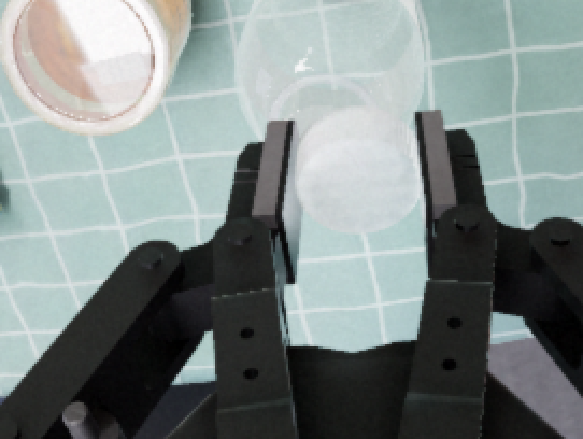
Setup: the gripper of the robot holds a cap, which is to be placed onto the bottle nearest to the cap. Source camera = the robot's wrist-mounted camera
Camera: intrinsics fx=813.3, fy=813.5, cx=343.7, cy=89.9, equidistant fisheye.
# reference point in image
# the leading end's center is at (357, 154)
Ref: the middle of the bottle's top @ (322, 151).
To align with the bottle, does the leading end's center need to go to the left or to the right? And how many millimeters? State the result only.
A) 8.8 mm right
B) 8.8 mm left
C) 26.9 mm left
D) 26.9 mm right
B
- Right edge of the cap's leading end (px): (418, 156)

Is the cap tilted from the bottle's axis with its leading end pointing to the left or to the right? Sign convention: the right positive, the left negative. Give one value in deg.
-1

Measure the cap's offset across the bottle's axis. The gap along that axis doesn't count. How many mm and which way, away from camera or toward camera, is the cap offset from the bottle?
2.2 mm toward the camera.

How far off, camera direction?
2.2 mm too close to the camera.
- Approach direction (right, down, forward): [0.02, -0.42, 0.91]
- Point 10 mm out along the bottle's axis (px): (321, 170)
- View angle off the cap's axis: 39 degrees
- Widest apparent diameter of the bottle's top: 102 px
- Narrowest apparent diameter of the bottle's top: 89 px

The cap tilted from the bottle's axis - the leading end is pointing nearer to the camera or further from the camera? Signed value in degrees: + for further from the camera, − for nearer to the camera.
-10

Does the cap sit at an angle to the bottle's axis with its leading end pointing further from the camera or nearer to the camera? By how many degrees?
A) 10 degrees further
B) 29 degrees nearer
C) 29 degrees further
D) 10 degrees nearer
D
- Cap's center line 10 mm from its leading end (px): (357, 180)
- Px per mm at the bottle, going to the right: 3.9
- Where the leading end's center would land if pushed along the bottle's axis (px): (357, 145)
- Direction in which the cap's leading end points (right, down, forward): [0.00, -0.56, 0.83]
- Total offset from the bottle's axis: 9.1 mm
